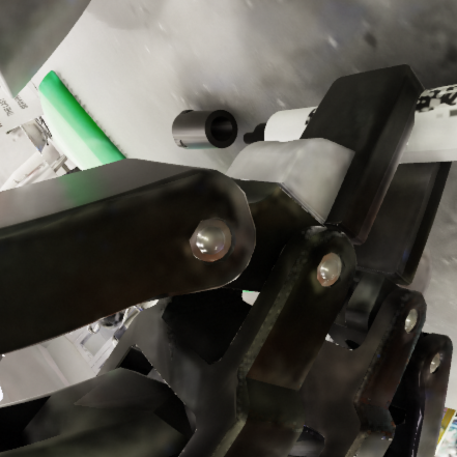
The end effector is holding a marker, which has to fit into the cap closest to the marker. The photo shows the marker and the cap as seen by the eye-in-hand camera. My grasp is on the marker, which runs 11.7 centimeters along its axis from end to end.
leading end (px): [244, 138]
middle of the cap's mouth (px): [221, 129]
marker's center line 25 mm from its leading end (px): [294, 136]
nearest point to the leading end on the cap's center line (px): [265, 126]
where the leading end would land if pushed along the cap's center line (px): [203, 138]
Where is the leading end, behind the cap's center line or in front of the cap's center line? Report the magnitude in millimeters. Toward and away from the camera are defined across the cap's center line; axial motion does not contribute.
9.0 mm in front
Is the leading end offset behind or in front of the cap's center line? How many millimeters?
9.0 mm in front
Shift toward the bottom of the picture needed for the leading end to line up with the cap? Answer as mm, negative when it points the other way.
-3.8
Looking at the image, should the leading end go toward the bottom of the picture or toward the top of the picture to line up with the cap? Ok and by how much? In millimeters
3.8 mm up
